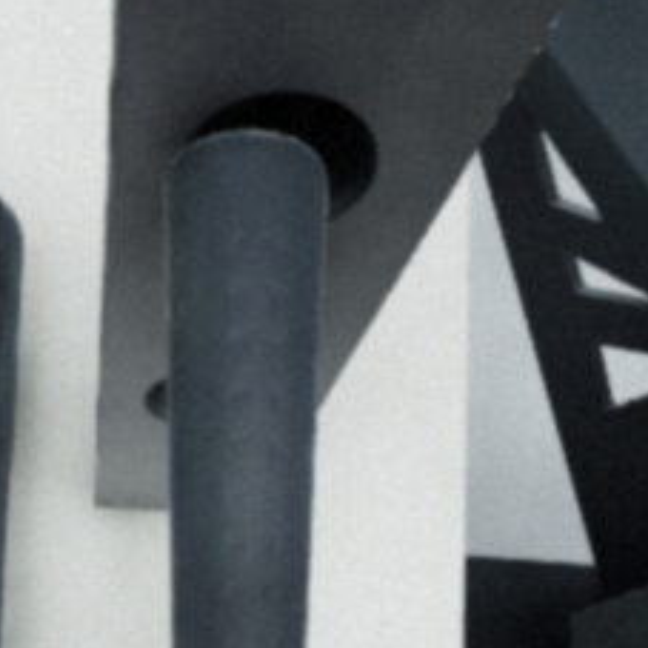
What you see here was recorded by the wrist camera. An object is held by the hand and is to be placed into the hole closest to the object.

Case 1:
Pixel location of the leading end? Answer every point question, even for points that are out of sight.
[245, 172]
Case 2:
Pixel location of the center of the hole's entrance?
[278, 171]
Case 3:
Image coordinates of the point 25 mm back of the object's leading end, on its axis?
[242, 355]
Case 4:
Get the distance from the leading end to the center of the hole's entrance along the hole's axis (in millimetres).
2
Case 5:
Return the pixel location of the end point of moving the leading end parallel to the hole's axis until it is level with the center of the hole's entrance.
[245, 158]
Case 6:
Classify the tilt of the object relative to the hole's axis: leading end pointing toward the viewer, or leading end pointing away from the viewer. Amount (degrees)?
9.9° toward
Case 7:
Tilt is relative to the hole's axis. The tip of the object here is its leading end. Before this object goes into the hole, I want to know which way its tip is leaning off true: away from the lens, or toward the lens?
Toward the lens
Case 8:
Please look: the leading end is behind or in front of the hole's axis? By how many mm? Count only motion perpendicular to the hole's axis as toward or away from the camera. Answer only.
3 mm in front
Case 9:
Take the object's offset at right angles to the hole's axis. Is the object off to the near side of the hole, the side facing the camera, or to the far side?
near
